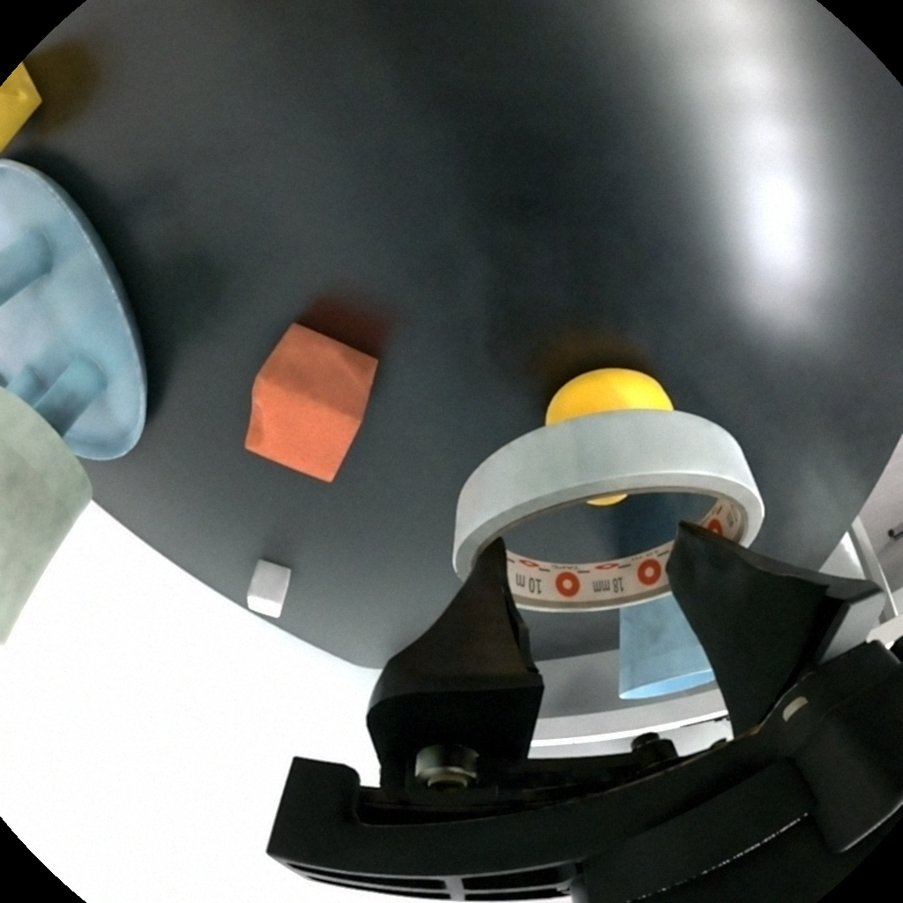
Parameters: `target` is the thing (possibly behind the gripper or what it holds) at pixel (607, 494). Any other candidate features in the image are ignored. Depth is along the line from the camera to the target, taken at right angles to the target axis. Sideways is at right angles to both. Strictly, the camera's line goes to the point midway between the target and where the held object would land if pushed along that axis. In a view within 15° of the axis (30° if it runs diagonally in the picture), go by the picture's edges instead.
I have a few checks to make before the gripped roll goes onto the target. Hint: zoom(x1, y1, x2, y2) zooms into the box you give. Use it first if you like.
zoom(320, 330, 740, 750)
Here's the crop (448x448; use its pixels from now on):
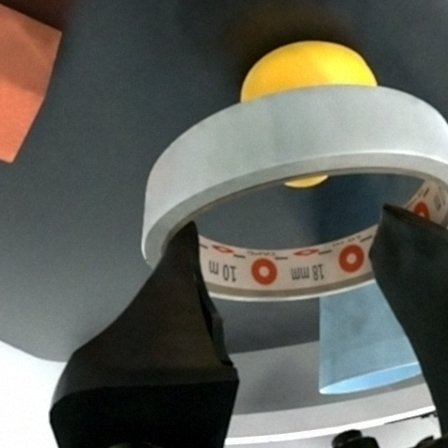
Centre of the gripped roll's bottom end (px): (303, 194)

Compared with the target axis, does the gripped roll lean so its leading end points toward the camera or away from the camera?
Toward

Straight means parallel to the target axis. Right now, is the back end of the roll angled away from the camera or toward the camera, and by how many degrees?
Away from the camera, 3 degrees
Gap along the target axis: 7.7 mm
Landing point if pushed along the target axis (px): (298, 173)

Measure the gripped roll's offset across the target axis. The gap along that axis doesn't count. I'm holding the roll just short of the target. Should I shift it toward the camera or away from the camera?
I should shift it away from the camera.

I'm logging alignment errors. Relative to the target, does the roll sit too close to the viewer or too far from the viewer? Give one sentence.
It sits too close to the viewer.
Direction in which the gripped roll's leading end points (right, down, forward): [0.07, -0.77, 0.63]

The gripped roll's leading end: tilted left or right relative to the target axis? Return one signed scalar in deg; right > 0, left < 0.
3

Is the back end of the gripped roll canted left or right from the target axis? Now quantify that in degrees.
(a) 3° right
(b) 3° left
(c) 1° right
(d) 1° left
b
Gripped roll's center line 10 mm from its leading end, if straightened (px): (309, 224)
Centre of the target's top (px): (306, 176)

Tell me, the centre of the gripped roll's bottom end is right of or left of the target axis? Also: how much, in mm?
Left, 2.2 mm
